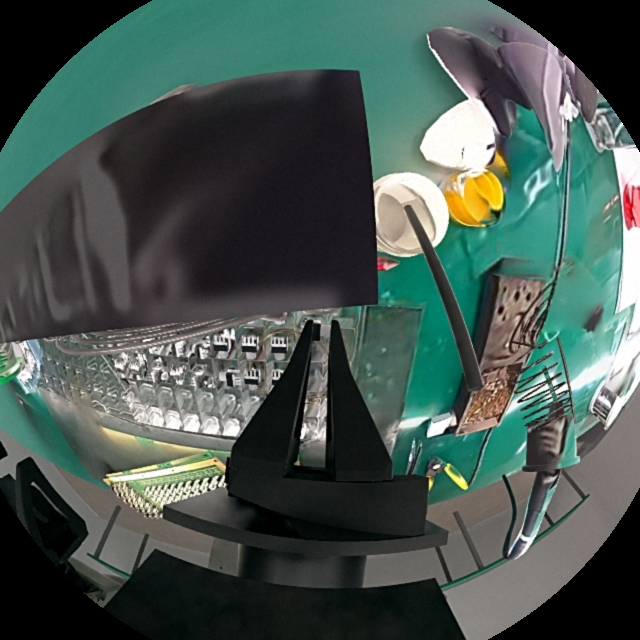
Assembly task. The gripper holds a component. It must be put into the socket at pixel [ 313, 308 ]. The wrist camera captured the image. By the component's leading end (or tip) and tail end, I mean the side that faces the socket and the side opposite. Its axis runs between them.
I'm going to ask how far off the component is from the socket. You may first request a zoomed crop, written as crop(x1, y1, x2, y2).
crop(250, 270, 370, 390)
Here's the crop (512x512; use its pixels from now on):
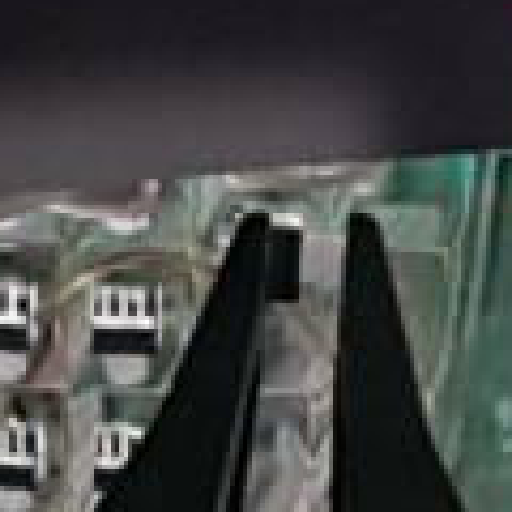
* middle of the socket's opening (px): (271, 163)
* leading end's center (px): (283, 249)
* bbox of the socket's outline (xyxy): [203, 79, 342, 242]
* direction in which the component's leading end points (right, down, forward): [0.02, -0.17, 0.98]
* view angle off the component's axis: 12.0°
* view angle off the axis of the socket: 16.3°
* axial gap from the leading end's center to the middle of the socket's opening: 12.2 mm
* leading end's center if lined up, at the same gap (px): (275, 189)
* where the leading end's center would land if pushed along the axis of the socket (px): (279, 219)

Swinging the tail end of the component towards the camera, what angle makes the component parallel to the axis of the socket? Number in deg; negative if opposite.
-9.5

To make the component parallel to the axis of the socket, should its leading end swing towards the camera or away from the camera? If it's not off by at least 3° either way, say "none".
towards

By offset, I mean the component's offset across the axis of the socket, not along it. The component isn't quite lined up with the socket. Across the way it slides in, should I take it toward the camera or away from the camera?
toward

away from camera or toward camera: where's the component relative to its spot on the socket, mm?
away from camera, 8.6 mm
